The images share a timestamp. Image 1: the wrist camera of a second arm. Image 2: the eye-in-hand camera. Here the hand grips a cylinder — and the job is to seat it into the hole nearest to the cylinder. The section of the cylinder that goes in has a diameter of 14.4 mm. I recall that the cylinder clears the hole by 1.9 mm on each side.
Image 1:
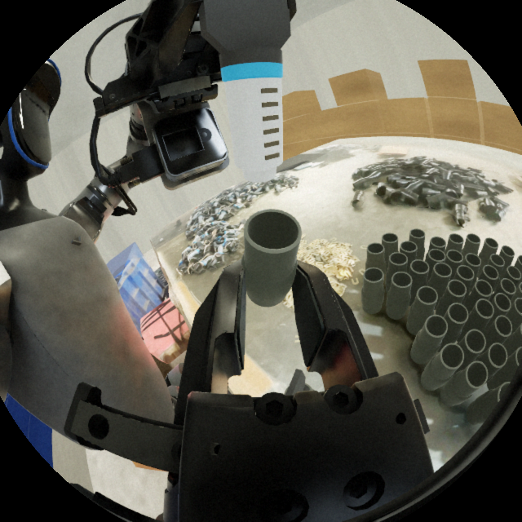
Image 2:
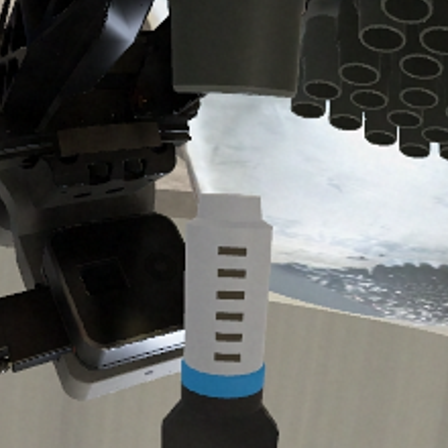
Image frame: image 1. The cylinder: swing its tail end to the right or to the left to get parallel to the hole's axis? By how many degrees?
5.4° right
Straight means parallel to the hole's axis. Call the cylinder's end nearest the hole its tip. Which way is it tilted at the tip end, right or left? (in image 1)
right
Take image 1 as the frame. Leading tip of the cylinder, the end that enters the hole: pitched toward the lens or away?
Toward the lens
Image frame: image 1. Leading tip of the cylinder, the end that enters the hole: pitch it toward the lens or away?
Away
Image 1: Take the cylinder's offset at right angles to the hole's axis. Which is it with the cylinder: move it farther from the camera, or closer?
Move it closer to the camera, 6.2 mm.
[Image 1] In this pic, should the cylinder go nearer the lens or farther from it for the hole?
Nearer
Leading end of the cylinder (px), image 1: [259, 175]
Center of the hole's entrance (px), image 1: [273, 227]
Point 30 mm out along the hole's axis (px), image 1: [281, 149]
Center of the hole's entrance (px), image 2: [234, 92]
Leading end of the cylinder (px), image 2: [230, 194]
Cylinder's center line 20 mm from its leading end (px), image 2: [226, 307]
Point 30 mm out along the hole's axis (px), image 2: [229, 249]
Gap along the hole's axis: 17.6 mm
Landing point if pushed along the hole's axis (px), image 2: [233, 92]
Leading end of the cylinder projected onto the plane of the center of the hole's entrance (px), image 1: [258, 214]
